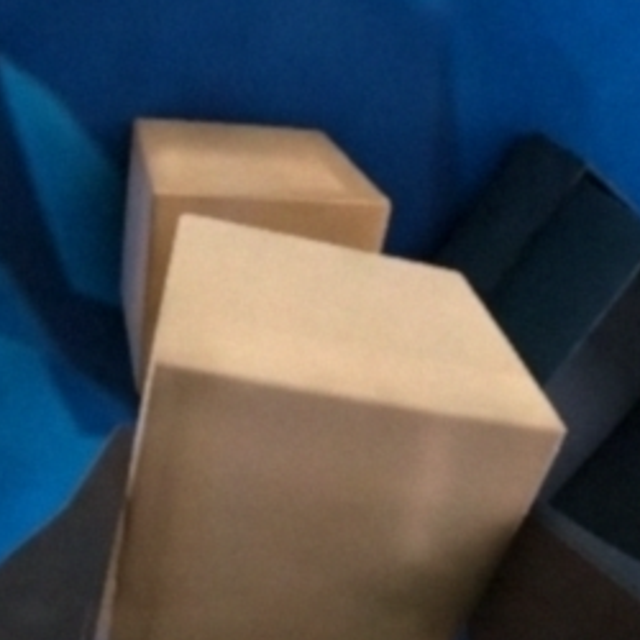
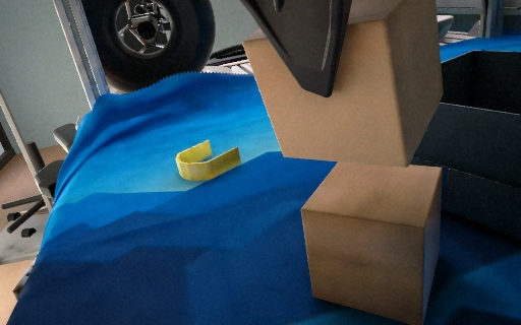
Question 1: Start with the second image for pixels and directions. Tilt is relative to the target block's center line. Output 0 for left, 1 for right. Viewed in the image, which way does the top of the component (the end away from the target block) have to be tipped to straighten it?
1
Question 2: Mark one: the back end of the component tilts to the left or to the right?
left
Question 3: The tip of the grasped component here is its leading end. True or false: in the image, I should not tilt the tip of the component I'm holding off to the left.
False
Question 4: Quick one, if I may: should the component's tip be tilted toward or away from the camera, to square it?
Toward
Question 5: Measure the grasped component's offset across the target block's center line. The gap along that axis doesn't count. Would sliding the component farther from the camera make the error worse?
No
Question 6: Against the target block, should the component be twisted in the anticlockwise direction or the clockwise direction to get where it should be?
anticlockwise
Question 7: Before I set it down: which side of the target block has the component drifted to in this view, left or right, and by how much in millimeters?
Left, 4 millimeters
